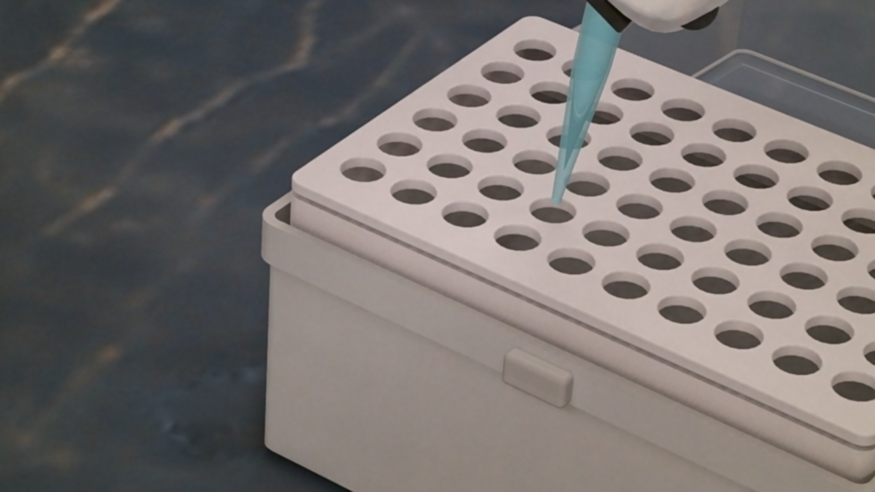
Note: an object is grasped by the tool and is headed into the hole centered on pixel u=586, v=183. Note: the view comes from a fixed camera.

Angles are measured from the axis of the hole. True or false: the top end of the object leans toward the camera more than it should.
True
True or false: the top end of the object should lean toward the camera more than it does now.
False
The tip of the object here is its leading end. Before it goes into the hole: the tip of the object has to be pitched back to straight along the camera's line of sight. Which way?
Toward the lens
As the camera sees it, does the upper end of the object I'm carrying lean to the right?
Yes
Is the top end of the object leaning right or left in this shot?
Right.
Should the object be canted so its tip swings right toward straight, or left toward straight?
Right
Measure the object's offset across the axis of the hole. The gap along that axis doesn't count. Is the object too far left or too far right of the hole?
left
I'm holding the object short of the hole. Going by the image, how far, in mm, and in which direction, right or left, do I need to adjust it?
4.9 mm, right
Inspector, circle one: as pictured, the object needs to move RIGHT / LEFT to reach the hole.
Right
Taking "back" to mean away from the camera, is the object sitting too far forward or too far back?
too far forward
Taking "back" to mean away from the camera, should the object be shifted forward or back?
back
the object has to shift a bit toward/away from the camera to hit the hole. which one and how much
away, 6.8 mm
